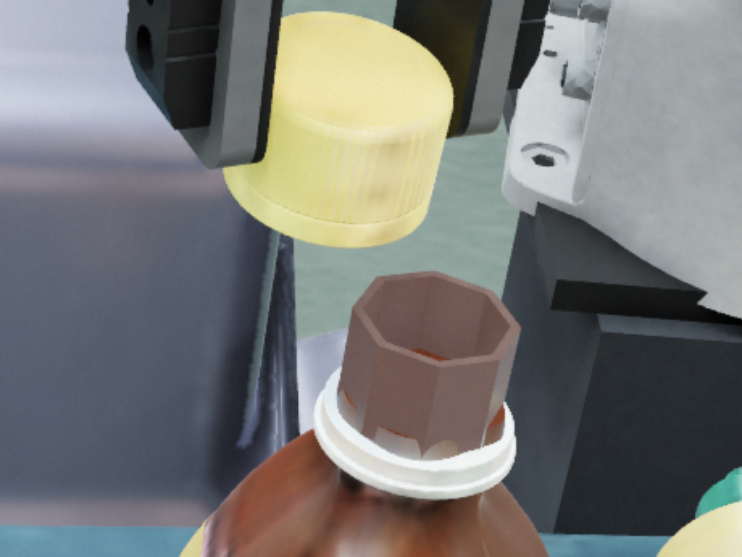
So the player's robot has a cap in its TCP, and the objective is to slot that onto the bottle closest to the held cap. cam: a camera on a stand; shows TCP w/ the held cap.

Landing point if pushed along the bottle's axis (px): x=310, y=290
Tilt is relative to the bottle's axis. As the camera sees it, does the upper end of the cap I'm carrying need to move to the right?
No
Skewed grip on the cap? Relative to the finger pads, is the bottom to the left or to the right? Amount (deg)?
1° left
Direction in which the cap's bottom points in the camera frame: [-0.19, 0.78, 0.59]
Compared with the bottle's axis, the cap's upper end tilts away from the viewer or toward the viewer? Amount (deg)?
6° toward
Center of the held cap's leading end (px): x=327, y=180
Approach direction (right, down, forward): [-0.15, 0.85, 0.51]
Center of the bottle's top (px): x=437, y=317
